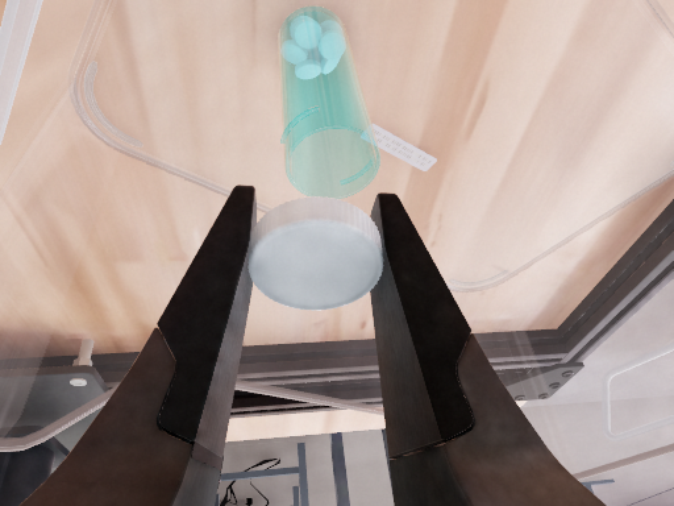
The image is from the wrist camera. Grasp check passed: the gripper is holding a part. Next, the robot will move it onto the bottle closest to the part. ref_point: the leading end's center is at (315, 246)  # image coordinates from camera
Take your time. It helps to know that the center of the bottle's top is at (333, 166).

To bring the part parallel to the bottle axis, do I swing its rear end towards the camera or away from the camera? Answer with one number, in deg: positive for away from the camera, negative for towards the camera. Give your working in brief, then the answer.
If it were straight, the part would be seen about 50° from end-on
It's seen about 45° from end-on
Its rear end leans 50 - 45 = 5° towards the camera, so its leading end points away from the camera
Answer: 5
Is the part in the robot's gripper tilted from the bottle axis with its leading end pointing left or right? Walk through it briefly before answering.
Leading end at (315, 246)
10 mm back along its center line: (316, 283)
If it were straight, that would be at (320, 286)
The difference has a component of 3.1 px left
At about 5.3 px/mm, that's 3.1 / 5.3 = 0.6 mm
Its rear end leans asin(0.6 / 10) = 3° that way, so its leading end points right
Answer: Right
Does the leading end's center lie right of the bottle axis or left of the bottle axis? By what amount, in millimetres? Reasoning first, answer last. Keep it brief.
Leading end at (315, 246), bottle at (333, 166)
Gap along the axis ≈ 24.6 mm
Pushed straight on, it lands at (306, 166)
Its miss has a component of 26.2 px left
Scale that way ≈ 4.23 px/mm
Offset = 26.2 / 4.23 = 6.2 mm
Answer: Left, 6.2 mm
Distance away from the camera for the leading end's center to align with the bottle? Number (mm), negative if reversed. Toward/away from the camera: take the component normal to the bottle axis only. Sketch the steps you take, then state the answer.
Leading end at (315, 246), bottle at (333, 166)
Gap along the axis ≈ 24.6 mm
Pushed straight on, it lands at (306, 166)
Its miss has a component of 3.4 px towards the camera
Scale that way ≈ 3.26 px/mm
Offset = 3.4 / 3.26 = 1.0 mm
Answer: 1.0
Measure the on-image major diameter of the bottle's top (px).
97 px
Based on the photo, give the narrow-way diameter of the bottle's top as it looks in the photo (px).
74 px
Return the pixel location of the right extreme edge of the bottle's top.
(381, 159)
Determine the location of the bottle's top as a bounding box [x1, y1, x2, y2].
[285, 125, 380, 200]
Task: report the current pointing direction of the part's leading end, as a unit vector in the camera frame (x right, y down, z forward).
[-0.05, -0.72, 0.69]
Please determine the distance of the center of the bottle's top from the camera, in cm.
11.3 cm
